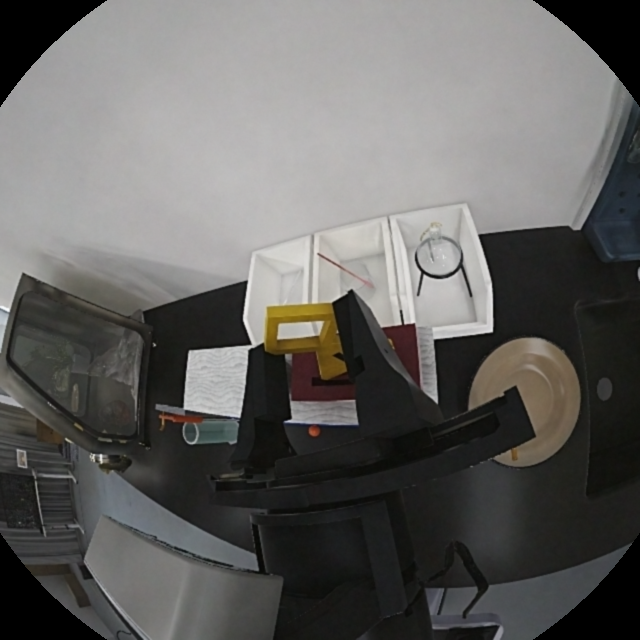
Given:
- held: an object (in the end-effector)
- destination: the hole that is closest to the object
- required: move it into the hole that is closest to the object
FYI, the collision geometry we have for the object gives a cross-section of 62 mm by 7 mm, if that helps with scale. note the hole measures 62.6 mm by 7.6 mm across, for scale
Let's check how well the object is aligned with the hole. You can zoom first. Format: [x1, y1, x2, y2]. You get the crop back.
[270, 240, 480, 450]
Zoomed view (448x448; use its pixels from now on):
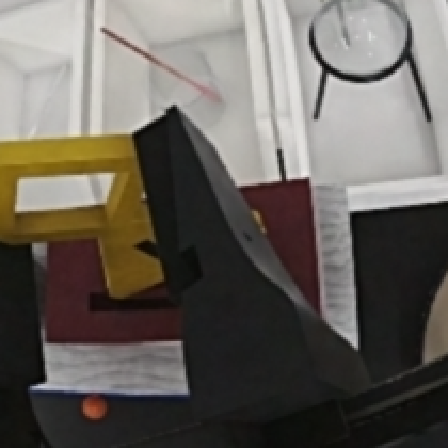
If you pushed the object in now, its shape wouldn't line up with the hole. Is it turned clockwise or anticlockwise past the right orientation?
It's turned anticlockwise past it.
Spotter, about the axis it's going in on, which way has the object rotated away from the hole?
Counterclockwise
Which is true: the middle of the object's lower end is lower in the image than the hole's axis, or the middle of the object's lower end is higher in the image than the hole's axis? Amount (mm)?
15.8 mm higher
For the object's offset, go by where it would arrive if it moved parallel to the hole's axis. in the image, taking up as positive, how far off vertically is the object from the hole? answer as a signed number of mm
+15.8 mm
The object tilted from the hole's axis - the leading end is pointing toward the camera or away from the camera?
toward
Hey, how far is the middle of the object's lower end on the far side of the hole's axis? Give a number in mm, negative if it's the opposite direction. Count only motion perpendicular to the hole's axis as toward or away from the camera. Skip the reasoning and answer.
-4.3
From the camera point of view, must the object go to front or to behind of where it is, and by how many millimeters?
To behind, 4.3 mm
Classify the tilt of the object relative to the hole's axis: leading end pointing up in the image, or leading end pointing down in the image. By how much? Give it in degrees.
1.4 degrees down
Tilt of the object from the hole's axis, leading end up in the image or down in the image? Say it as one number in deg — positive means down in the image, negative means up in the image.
1.4
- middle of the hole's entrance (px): [165, 298]
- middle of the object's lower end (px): [188, 260]
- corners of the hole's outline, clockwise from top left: [88, 292], [249, 281], [250, 303], [88, 311]
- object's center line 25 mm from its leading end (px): [154, 242]
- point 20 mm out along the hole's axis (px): [146, 292]
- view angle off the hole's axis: 19.7 degrees
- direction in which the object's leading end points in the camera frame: [0.55, 0.36, 0.75]
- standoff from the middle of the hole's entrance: 4.6 mm
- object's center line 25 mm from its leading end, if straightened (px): [165, 248]
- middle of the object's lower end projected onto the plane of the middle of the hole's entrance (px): [191, 262]
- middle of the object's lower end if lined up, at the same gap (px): [161, 297]
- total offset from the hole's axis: 16.4 mm
